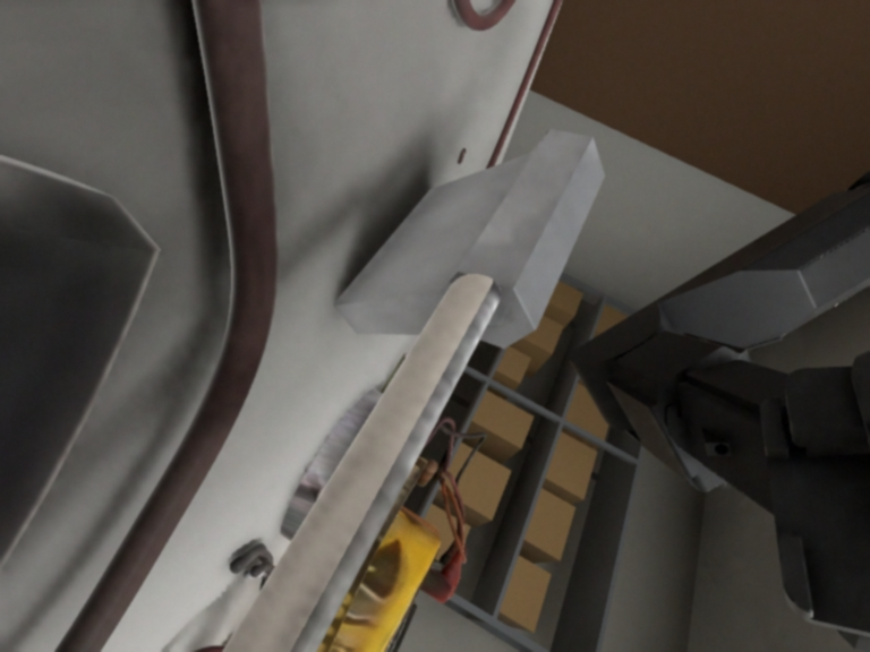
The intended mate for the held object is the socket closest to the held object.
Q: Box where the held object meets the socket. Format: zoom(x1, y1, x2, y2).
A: zoom(230, 140, 610, 520)
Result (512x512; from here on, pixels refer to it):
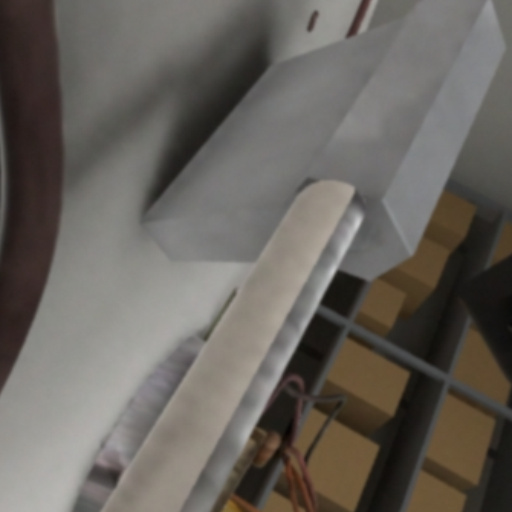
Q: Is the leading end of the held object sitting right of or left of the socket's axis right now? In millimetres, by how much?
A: left, 3 mm
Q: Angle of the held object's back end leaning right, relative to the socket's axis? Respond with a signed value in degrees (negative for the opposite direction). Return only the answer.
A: 0.7
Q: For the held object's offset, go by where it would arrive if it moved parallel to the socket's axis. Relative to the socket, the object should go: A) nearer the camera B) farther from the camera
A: B
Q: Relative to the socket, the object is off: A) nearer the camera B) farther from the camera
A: A
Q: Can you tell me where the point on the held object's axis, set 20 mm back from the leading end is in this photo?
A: (262, 317)
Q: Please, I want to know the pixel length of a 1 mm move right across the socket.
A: 7.3
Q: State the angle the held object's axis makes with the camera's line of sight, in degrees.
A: 49.2 degrees
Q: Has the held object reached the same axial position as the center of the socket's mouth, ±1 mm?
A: yes
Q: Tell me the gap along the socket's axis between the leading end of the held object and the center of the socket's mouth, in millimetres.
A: 1 mm
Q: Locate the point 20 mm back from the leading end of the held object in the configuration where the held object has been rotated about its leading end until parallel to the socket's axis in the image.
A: (260, 316)
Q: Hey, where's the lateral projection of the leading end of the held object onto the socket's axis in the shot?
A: (338, 236)
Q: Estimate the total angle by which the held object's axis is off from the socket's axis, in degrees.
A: 1.0 degrees
